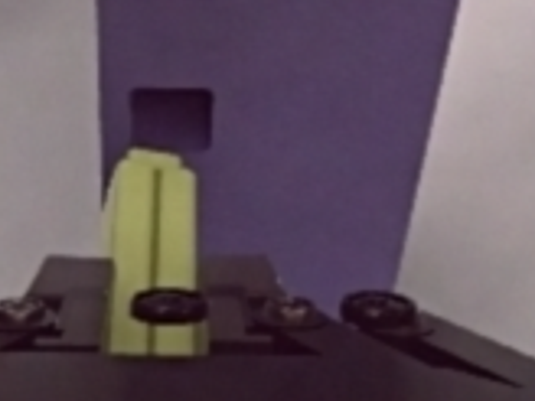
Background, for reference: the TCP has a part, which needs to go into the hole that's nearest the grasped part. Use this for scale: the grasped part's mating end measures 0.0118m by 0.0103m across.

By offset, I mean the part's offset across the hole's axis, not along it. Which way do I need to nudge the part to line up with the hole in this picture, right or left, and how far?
Right, 2.9 mm
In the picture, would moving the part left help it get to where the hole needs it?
No
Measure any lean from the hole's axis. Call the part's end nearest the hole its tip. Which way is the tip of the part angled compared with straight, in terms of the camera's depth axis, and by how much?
Away from the camera, 3°
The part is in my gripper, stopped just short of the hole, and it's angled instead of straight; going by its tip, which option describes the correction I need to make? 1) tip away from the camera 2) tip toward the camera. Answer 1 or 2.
2
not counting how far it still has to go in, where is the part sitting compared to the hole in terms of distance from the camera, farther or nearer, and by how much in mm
nearer, 3.7 mm
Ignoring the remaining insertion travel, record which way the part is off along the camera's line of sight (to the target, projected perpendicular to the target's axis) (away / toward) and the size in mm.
Toward, 3.7 mm
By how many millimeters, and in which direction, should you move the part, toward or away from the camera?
3.7 mm away from the camera
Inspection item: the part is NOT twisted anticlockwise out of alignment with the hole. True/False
True
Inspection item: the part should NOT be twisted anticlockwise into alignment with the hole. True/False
False
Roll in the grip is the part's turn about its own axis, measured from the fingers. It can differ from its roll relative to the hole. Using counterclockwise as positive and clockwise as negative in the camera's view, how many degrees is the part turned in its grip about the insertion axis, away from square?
-12°
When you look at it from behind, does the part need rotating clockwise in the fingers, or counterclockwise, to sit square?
counterclockwise
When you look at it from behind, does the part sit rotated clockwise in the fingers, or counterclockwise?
clockwise
